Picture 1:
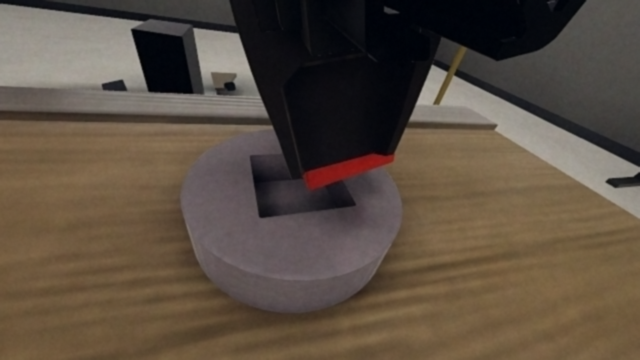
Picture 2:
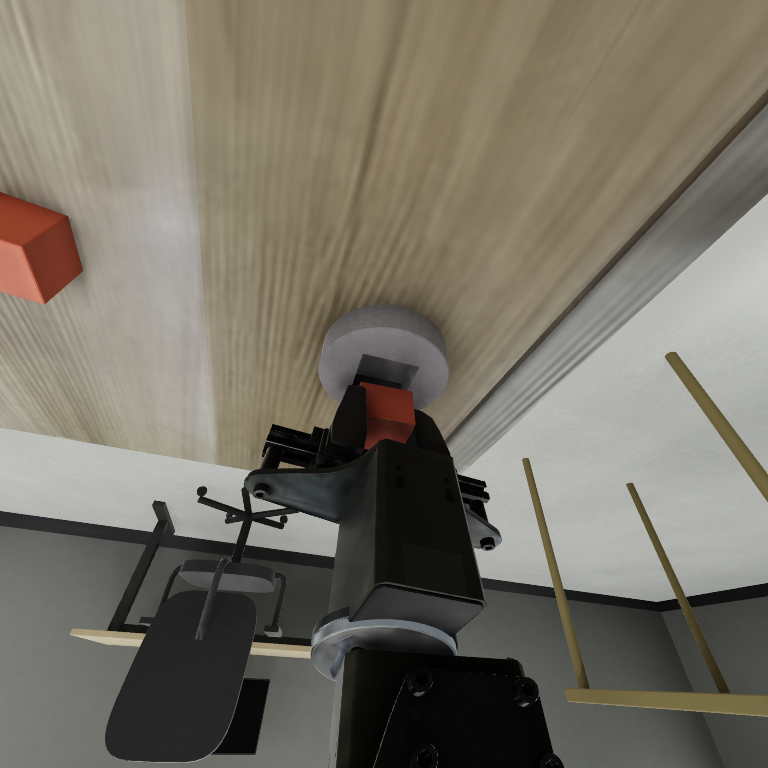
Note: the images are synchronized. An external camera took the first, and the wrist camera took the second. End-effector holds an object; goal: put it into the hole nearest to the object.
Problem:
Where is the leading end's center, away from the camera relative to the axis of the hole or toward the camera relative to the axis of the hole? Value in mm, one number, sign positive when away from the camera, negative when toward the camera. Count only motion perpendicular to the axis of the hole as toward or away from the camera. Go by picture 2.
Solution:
+12
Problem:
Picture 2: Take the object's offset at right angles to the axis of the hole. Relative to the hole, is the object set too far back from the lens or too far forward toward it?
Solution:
Too far back from the lens, 12 mm.
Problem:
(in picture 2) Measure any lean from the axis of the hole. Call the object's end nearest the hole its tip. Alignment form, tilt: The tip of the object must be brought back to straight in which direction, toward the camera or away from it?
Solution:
The tip must be brought back 15° toward the camera.
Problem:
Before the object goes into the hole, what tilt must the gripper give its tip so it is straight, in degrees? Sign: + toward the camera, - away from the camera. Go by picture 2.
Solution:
+15°
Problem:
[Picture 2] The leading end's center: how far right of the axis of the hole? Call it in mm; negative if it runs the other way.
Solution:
0
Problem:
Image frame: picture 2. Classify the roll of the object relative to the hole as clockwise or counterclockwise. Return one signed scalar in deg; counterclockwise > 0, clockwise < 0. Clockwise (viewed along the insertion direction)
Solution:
+4
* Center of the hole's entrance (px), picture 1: [299, 178]
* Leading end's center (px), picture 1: [334, 149]
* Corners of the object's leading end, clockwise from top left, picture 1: [283, 138], [352, 117], [394, 162], [309, 191]
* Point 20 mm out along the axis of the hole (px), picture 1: [305, 126]
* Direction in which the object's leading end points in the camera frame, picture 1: [0.08, 0.69, 0.72]
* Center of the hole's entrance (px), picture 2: [383, 378]
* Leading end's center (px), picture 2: [381, 406]
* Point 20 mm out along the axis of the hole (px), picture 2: [381, 407]
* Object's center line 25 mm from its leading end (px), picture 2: [380, 436]
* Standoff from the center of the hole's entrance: 10 mm
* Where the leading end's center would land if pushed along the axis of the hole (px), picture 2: [382, 393]
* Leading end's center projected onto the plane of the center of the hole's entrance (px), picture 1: [329, 171]
